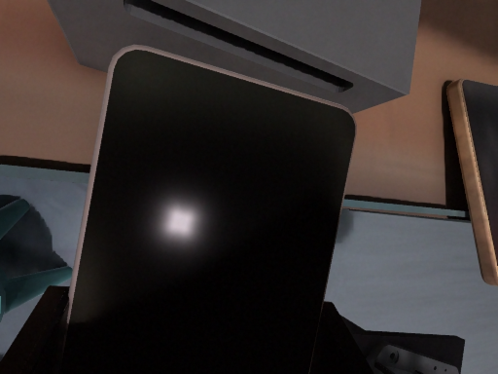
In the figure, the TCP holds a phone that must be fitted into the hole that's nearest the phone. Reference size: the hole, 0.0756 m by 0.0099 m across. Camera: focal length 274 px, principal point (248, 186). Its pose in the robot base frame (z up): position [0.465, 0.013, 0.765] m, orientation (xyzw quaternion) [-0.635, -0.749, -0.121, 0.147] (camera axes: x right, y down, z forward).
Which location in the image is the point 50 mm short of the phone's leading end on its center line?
(220, 245)
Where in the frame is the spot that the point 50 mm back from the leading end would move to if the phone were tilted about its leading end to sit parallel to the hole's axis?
(222, 249)
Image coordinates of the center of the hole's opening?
(253, 52)
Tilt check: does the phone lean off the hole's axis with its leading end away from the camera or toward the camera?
toward
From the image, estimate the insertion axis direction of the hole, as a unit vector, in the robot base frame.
[-1.00, 0.02, 0.00]
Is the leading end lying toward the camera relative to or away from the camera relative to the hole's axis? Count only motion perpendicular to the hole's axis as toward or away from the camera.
toward
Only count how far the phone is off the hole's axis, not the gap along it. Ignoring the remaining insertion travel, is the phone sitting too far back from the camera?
No.
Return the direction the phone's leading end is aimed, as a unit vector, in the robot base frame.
[-1.00, 0.00, 0.09]
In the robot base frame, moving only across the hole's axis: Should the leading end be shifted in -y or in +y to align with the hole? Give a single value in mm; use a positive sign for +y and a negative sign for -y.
0.5
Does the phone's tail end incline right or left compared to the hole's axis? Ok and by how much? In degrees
left, 1°
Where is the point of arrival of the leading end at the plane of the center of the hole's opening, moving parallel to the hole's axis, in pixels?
(257, 45)
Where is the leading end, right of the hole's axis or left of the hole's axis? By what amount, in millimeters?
right, 0.8 mm
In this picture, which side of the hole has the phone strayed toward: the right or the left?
It has strayed toward the right.
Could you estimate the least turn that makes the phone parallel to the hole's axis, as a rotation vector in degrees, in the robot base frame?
[0, -5, -1]
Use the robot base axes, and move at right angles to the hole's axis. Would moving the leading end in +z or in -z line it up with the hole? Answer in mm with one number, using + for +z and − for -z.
-4.2
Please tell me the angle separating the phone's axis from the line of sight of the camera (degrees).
70°
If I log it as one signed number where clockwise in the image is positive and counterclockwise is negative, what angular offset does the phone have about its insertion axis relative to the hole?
-5°
